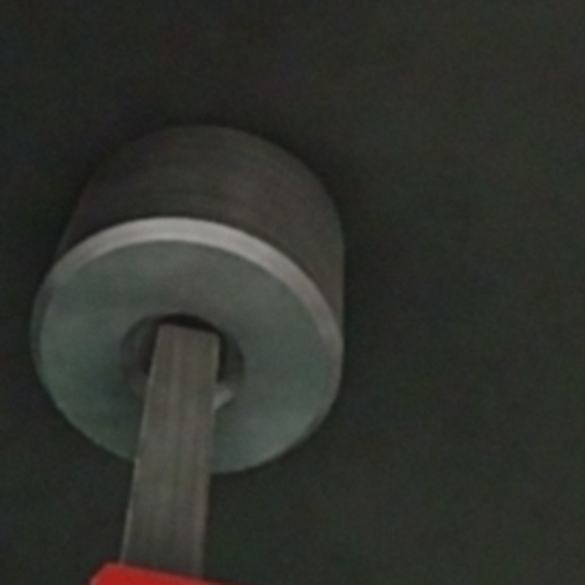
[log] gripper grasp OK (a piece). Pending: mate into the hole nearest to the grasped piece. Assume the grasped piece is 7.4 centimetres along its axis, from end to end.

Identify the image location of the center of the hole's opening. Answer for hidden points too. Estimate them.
(181, 363)

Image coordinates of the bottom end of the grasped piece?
(185, 350)

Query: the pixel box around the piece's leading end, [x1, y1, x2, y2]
[151, 319, 220, 379]

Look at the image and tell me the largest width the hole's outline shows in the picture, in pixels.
119 px

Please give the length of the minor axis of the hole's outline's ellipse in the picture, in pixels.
94 px

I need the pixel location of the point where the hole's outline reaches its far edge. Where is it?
(171, 408)

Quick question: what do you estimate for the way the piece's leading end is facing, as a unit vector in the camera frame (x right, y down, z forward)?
[0.08, -0.40, 0.91]

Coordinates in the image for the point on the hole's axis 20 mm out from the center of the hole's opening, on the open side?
(158, 466)

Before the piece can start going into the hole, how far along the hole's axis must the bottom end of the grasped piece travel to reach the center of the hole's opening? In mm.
2.4 mm

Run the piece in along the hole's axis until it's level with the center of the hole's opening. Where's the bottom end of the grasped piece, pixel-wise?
(187, 339)

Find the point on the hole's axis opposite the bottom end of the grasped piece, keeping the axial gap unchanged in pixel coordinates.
(178, 374)

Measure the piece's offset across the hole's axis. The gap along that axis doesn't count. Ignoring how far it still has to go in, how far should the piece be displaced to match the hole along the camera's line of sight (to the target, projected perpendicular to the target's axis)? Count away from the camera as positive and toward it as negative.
+4.3 mm

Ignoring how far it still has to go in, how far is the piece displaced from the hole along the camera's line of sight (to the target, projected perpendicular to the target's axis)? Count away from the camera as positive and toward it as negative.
-4.3 mm

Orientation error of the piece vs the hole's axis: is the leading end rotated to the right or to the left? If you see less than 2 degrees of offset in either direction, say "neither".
Left

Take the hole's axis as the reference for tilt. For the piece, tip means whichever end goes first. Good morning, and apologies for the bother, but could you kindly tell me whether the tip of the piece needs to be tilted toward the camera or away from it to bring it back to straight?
Toward

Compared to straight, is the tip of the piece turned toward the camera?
No
